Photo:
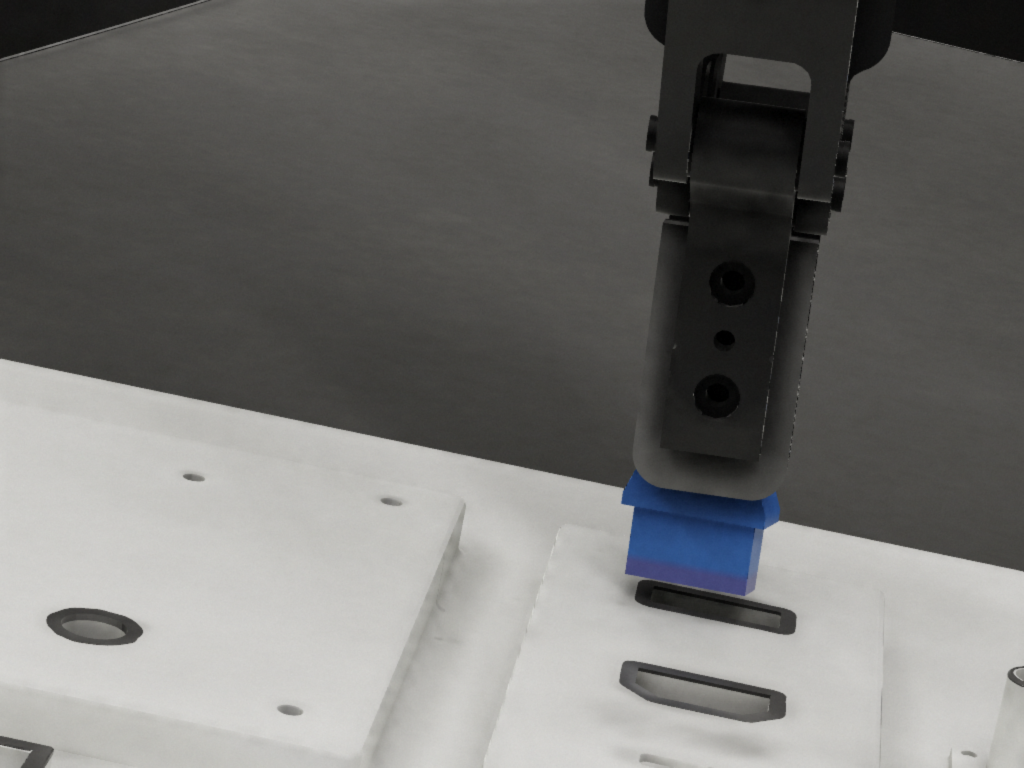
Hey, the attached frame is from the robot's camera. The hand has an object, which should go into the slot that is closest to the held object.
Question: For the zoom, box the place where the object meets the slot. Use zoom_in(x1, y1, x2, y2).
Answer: zoom_in(450, 398, 820, 768)
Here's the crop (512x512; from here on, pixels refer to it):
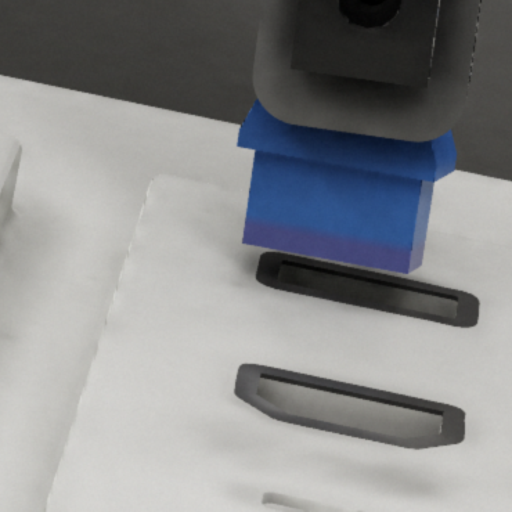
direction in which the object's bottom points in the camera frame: [-0.13, 0.98, 0.13]
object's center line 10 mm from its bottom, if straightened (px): (350, 165)

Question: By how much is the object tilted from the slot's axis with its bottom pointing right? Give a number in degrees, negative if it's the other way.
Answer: 3
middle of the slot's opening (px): (368, 289)

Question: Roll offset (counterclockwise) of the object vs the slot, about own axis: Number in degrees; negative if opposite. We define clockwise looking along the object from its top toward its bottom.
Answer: -11

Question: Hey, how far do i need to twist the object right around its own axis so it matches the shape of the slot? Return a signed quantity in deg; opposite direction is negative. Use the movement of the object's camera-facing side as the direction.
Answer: 11
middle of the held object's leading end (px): (331, 254)
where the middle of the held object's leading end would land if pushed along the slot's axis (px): (324, 288)

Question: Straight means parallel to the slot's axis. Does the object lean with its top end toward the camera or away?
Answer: away

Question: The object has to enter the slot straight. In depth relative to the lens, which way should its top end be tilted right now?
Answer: Toward the lens
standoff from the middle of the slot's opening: 3.9 mm

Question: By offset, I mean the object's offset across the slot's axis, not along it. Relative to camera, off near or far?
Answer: Near
